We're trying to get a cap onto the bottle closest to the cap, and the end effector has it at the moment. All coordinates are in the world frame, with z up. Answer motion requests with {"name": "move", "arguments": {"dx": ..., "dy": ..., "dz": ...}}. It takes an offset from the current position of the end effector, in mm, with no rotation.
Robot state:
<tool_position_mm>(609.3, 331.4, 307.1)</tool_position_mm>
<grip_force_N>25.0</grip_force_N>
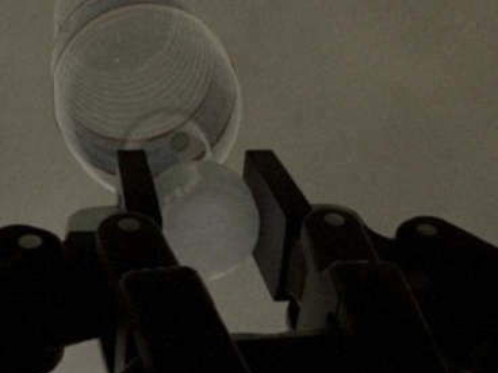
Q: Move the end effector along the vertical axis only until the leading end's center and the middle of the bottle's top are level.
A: {"name": "move", "arguments": {"dx": 0.0, "dy": 0.0, "dz": -17.0}}

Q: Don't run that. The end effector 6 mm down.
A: {"name": "move", "arguments": {"dx": 0.0, "dy": 0.0, "dz": -6.0}}
